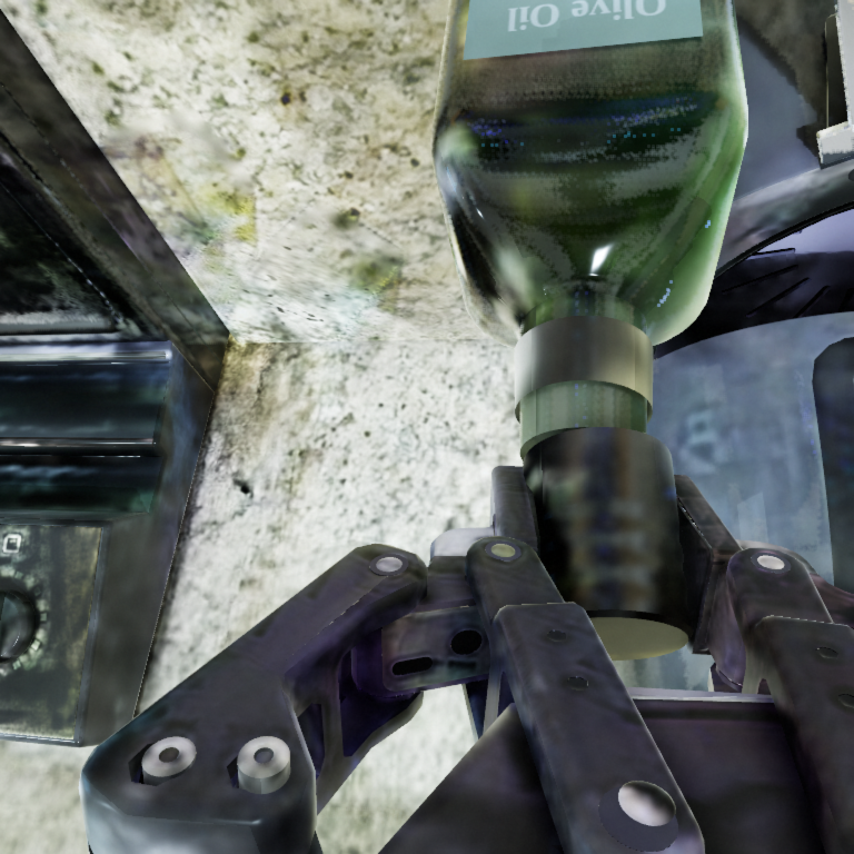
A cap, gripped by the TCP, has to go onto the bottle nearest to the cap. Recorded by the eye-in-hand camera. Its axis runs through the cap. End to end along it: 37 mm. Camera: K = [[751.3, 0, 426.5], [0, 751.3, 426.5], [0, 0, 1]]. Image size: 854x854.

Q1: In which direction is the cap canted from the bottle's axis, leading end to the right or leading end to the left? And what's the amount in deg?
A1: Left, 3°
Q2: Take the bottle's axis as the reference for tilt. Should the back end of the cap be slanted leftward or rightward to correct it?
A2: It should be slanted leftward.
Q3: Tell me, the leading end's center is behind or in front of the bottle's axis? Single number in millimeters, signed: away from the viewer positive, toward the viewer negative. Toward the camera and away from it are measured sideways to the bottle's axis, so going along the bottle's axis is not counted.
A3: -4.2
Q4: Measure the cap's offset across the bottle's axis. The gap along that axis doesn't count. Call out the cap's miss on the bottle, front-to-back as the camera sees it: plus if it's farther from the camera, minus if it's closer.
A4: -4.2 mm
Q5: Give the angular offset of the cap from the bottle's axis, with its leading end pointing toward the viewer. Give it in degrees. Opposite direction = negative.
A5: -4
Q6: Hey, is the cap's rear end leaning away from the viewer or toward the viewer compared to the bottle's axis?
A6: Toward
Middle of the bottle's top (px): [582, 455]
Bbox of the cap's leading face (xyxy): [522, 426, 671, 496]
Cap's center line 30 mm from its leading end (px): [604, 602]
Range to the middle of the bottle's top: 16.9 cm
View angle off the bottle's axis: 65°
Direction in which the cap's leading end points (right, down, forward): [0.06, -0.85, 0.52]
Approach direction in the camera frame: [0.09, -0.89, 0.44]
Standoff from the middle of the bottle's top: 4.0 mm
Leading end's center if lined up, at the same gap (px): [582, 472]
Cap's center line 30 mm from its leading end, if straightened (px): [596, 605]
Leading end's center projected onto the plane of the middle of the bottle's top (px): [595, 447]
